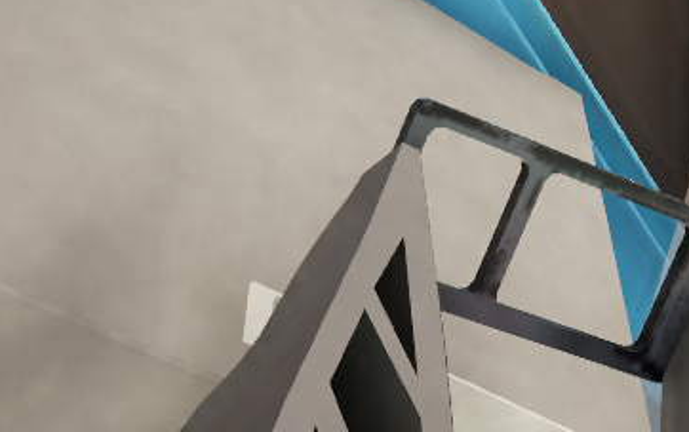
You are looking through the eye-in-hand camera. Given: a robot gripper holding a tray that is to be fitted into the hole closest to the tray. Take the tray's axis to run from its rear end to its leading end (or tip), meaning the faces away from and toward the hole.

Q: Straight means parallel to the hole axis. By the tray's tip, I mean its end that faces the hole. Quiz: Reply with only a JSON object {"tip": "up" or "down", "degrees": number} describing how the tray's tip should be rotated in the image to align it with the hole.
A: {"tip": "up", "degrees": 22}

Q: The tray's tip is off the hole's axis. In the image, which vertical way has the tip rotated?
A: Down

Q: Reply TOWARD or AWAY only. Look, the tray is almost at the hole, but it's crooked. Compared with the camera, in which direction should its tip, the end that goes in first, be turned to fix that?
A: AWAY

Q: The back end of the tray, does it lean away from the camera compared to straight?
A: Yes

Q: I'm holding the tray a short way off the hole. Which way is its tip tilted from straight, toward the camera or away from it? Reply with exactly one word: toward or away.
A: toward

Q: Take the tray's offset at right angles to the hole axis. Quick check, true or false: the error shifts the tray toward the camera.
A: True

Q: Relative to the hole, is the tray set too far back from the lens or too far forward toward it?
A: Too far forward toward the lens, 12.3 mm.

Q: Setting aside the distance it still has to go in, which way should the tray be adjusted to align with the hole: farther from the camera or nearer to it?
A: Farther
